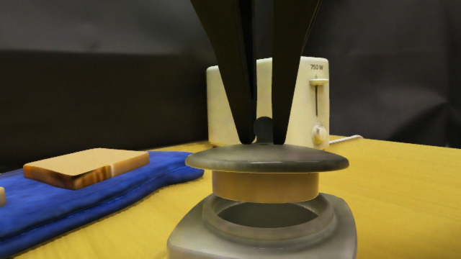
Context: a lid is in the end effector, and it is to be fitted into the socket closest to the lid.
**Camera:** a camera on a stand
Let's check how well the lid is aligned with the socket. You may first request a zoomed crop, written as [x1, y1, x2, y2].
[140, 49, 350, 259]
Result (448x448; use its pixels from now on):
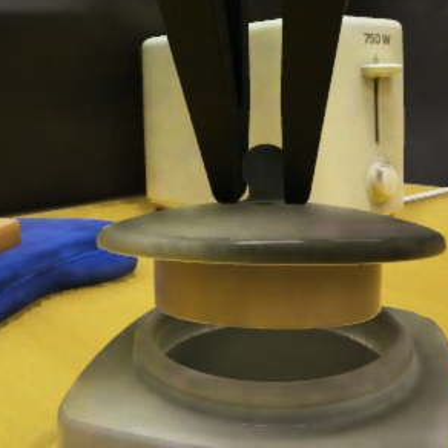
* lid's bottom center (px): x=265, y=305
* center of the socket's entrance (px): x=269, y=325
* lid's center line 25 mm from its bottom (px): x=265, y=154
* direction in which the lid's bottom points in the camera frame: [-0.01, 1.00, -0.04]
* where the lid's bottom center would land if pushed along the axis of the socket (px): x=266, y=340
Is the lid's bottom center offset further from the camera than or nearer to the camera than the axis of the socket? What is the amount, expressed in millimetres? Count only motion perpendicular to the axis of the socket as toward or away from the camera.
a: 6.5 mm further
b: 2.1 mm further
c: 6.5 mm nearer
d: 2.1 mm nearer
c
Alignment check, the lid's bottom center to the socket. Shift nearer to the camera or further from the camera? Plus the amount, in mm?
further, 6.5 mm
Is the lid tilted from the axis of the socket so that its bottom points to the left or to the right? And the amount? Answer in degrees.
left, 1.4°
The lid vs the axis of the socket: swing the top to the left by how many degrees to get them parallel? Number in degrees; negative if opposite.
1.4
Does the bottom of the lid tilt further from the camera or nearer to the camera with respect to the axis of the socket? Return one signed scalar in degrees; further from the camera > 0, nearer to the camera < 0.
-10.1
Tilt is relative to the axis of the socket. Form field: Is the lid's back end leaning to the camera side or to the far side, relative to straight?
The back end leans 10.1° to the far side.
